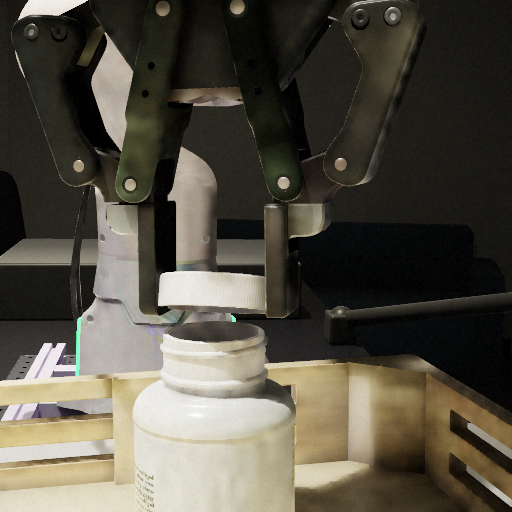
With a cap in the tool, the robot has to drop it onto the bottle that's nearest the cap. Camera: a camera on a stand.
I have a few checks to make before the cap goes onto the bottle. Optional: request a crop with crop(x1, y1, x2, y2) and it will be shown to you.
crop(110, 220, 300, 410)
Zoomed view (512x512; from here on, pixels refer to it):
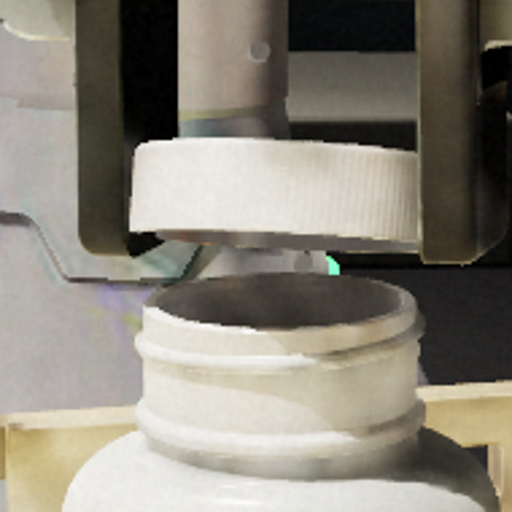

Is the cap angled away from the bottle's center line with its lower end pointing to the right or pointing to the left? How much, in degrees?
left, 3 degrees

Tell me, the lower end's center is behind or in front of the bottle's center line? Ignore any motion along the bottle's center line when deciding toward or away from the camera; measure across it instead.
in front

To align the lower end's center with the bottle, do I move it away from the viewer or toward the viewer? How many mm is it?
away, 2.5 mm

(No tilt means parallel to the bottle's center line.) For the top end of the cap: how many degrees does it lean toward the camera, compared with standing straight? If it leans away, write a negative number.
-14°

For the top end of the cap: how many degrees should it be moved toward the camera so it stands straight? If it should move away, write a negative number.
+14°
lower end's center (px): (289, 241)
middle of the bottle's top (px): (279, 299)
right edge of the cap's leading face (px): (449, 249)
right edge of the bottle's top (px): (417, 298)
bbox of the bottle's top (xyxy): [142, 271, 413, 330]
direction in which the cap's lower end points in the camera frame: [-0.05, 0.99, -0.11]
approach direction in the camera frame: [0.00, 0.99, 0.14]
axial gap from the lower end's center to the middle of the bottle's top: 8.1 mm
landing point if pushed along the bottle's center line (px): (290, 303)
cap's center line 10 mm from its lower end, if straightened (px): (288, 163)
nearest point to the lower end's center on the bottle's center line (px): (279, 237)
